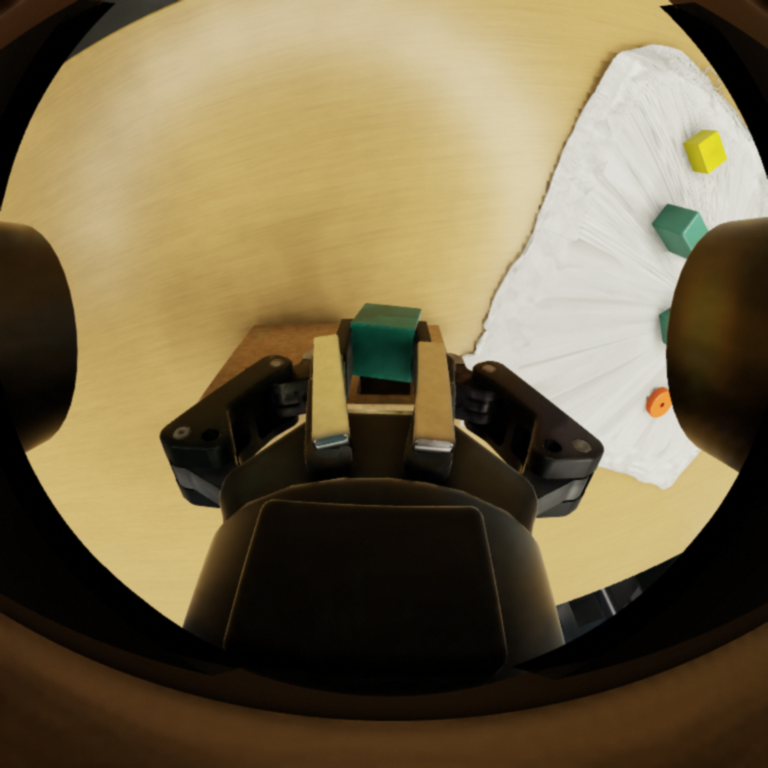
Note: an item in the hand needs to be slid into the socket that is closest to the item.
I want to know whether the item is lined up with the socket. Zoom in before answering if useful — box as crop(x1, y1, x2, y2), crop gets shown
crop(270, 240, 470, 440)
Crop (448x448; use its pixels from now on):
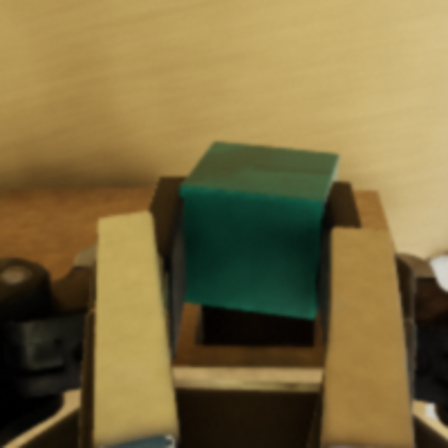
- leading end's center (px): (260, 281)
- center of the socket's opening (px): (258, 315)
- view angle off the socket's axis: 59°
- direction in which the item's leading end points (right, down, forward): [-0.02, 0.84, 0.53]
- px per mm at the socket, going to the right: 4.1
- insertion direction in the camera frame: [-0.01, 0.86, 0.52]
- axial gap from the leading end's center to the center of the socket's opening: 16.4 mm
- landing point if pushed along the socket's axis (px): (259, 343)
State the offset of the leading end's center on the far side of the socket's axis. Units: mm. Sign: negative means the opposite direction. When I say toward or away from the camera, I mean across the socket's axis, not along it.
-12.6
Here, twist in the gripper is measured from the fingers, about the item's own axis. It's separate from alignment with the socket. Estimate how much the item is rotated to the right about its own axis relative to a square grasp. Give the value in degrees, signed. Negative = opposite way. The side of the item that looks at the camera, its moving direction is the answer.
-11
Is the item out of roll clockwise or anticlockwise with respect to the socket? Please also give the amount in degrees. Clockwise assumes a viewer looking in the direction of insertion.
clockwise, 12°
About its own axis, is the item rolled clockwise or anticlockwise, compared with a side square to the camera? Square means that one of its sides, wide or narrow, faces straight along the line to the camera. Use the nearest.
clockwise
